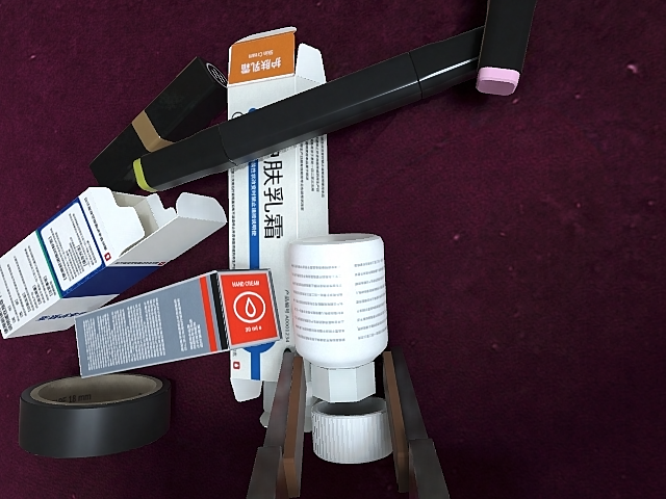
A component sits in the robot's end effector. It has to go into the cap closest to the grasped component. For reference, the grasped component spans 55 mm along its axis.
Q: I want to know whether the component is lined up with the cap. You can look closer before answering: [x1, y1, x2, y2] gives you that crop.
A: [230, 160, 490, 420]
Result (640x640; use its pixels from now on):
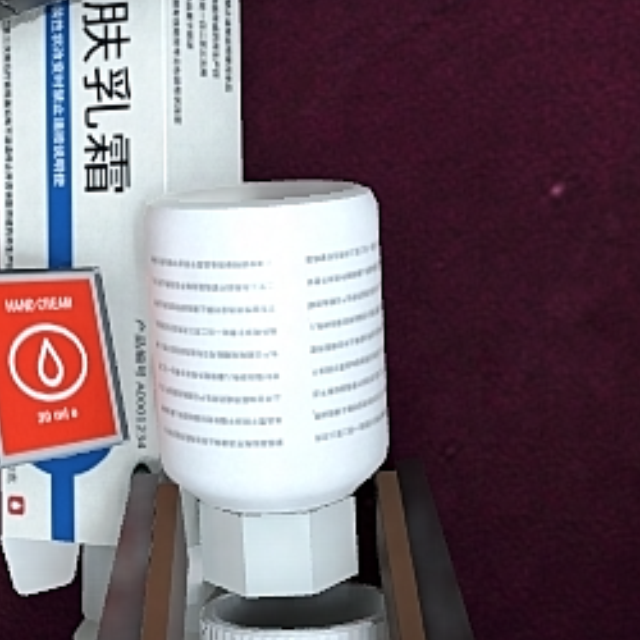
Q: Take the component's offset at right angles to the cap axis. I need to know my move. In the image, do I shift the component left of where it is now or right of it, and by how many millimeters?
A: Right of it, 2 mm
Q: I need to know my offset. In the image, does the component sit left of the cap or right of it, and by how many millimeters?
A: Left of it, 2 mm
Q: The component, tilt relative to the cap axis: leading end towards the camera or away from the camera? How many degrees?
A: Away, 9.2 deg
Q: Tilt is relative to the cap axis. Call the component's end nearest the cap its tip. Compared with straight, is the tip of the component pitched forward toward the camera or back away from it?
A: The tip is pitched back away from the camera.
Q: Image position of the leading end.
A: x=281, y=564
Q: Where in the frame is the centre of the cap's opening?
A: x=300, y=604
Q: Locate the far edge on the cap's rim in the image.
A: x=298, y=583
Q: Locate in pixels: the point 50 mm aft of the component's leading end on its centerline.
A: x=261, y=228
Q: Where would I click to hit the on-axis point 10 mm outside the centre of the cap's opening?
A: x=296, y=535
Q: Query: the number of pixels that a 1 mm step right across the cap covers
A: 6.9
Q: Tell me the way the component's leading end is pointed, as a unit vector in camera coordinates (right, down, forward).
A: [0.06, 0.99, 0.11]
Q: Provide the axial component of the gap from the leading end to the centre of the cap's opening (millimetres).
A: 5 mm
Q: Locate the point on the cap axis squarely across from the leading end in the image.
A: x=298, y=567
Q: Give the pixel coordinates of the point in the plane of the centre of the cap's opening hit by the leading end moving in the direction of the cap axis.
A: x=283, y=601
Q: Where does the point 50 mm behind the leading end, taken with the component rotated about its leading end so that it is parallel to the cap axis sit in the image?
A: x=261, y=225
